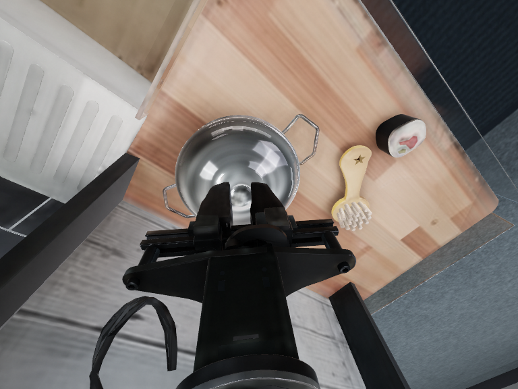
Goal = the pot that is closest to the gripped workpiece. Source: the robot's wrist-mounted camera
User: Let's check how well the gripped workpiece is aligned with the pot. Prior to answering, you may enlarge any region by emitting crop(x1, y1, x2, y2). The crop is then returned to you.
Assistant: crop(130, 50, 360, 280)
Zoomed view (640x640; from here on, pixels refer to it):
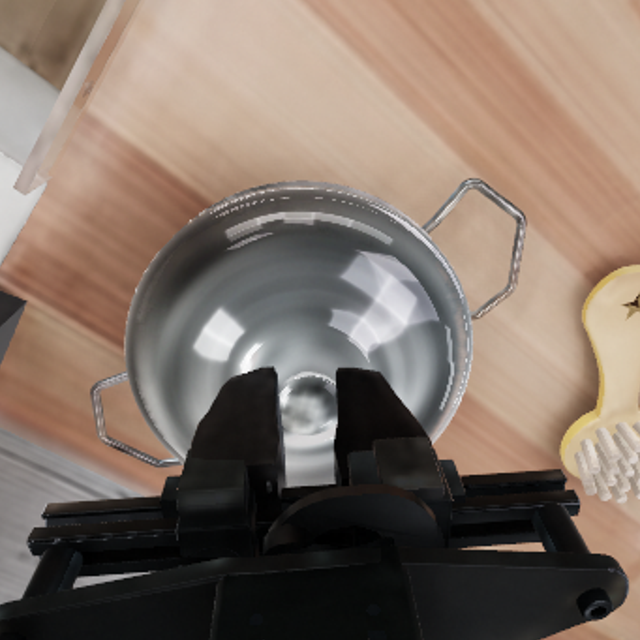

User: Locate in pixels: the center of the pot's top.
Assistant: (306, 349)

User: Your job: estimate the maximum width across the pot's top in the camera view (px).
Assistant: 326

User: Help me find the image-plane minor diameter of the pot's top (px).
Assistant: 294

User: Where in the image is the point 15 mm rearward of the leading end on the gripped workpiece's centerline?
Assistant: (308, 391)

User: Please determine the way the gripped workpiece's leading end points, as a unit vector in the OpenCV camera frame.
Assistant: [-0.13, -0.49, 0.86]

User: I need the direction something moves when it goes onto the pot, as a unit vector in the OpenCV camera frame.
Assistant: [-0.11, -0.52, 0.85]

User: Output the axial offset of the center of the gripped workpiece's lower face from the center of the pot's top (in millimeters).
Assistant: 16.7

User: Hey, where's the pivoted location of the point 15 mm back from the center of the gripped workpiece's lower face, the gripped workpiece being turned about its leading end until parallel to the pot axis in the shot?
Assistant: (307, 393)

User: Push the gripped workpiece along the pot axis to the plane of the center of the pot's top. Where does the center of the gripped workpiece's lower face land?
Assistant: (303, 338)

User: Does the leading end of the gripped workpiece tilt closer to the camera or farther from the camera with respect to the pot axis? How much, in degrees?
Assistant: 2° farther

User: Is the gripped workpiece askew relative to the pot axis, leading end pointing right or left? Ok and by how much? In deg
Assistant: 1° left

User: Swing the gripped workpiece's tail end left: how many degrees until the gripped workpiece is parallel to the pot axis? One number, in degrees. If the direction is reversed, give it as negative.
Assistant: 1

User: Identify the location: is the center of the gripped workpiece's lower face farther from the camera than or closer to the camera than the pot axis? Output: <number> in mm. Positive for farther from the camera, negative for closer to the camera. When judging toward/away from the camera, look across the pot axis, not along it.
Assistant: -3.8

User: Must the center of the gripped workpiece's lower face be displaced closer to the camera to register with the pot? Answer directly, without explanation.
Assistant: No
